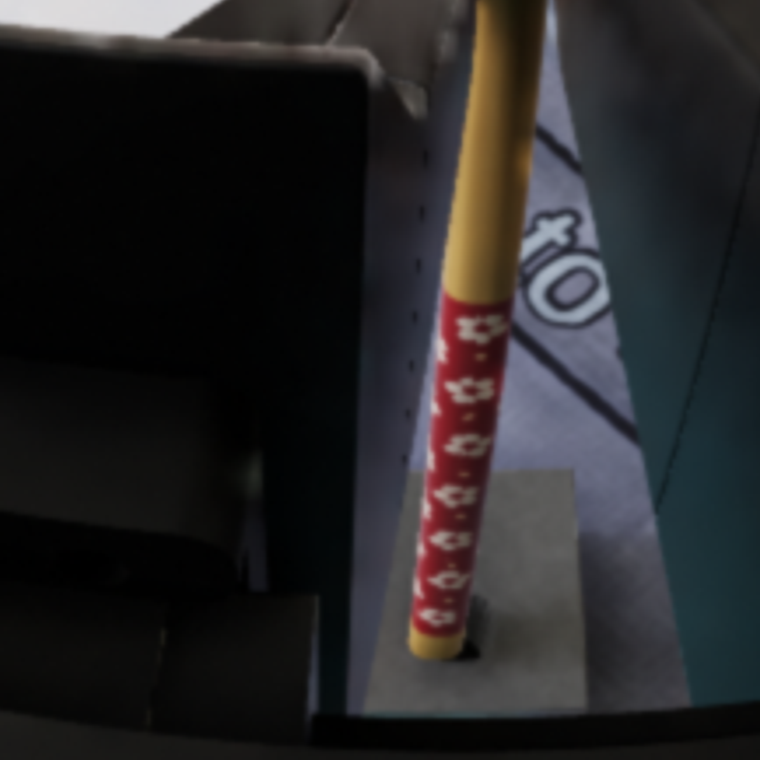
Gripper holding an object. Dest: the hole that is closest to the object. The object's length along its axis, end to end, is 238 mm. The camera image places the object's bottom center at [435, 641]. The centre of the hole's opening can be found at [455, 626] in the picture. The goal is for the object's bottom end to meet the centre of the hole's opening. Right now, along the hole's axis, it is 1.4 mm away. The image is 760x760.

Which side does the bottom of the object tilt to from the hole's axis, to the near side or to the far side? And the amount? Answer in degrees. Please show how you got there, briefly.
If it were straight, the object would be seen about 17° from end-on
It's seen about 27° from end-on
Its top leans 27 - 17 = 10° to the far side, so its bottom points to the near side
Answer: 10 degrees to the near side
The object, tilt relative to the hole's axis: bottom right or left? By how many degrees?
2 degrees right
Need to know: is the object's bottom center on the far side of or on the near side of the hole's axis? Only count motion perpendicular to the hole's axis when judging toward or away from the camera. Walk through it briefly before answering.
Bottom at [435, 641], hole at [455, 626]
Gap along the axis ≈ 1.4 mm
Pushed straight in, it lands at [435, 644]
Its miss has a component of 21.0 px to the near side
Scale that way ≈ 6.0 px/mm
Offset = 21.0 / 6.0 = 3.5 mm
Answer: near side
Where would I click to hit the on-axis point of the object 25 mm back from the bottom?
[446, 561]
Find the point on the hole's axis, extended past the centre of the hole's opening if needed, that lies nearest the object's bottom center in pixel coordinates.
[456, 623]
